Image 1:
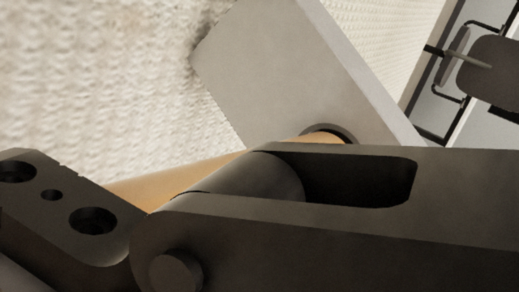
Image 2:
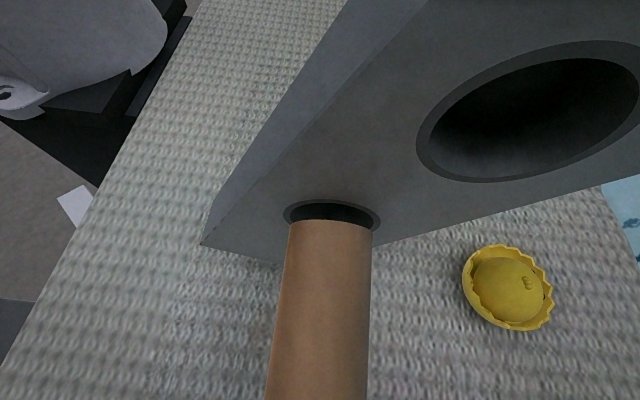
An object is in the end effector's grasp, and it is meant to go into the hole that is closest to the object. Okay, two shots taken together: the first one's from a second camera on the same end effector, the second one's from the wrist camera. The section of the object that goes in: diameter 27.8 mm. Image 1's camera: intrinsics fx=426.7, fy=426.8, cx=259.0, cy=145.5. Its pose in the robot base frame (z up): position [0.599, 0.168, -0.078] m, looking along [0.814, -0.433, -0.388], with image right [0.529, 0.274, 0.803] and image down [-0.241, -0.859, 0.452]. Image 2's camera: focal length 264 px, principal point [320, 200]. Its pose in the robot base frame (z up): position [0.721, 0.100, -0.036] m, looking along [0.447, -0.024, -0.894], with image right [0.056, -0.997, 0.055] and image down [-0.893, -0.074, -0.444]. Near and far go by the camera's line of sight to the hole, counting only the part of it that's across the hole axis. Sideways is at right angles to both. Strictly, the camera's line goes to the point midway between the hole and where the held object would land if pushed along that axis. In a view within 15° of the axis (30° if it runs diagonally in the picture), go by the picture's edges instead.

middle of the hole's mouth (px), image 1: [326, 162]
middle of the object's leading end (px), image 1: [323, 165]
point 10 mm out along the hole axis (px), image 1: [316, 168]
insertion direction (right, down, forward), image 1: [0.52, -0.20, 0.83]
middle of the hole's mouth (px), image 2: [331, 221]
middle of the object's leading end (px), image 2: [330, 231]
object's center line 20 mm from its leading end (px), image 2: [325, 293]
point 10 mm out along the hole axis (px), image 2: [328, 249]
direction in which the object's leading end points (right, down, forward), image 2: [0.10, -0.93, 0.34]
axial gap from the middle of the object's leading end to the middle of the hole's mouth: 3.6 mm
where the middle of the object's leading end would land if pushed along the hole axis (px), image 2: [331, 221]
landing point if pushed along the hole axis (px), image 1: [326, 163]

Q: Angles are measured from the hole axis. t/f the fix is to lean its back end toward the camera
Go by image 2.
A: true
